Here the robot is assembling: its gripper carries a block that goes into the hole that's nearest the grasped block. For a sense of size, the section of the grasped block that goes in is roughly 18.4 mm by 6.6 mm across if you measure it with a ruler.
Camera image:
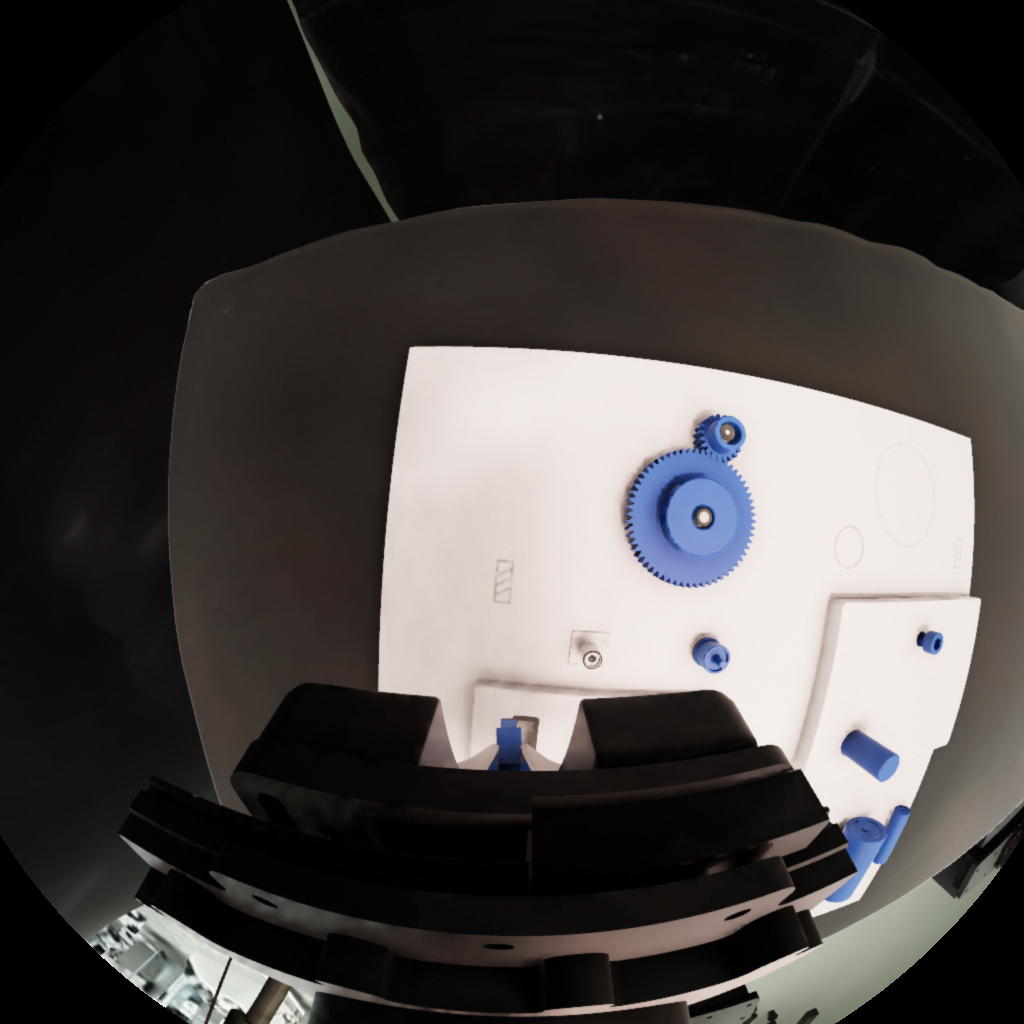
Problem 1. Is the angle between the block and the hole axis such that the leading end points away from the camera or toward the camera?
Toward
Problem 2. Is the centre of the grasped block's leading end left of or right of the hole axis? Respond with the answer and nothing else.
Left
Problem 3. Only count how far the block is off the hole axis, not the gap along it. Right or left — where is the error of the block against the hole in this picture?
Left
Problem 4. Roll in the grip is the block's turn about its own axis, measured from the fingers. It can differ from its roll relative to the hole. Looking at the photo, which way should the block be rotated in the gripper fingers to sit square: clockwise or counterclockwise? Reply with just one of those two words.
clockwise
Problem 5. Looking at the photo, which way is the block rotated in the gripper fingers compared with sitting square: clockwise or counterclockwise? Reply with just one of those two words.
counterclockwise
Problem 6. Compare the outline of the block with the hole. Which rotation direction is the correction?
Clockwise
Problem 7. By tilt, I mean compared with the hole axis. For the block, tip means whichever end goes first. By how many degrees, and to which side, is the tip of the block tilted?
6° to the left
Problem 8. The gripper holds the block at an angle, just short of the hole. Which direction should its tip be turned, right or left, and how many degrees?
Right, 6 degrees
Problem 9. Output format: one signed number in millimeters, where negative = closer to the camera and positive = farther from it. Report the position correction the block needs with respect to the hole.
11.4
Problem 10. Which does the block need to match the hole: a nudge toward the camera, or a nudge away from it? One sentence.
It needs a nudge away from the camera.
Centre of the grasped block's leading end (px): (509, 736)
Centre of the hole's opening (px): (523, 738)
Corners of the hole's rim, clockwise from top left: (517, 720), (533, 721), (529, 756), (513, 754)
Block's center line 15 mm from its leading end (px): (509, 756)
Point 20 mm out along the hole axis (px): (520, 759)
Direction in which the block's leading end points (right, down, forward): [-0.01, -0.04, 1.00]
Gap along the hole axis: 21.0 mm
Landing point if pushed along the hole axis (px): (513, 715)
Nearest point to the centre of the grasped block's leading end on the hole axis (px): (520, 761)
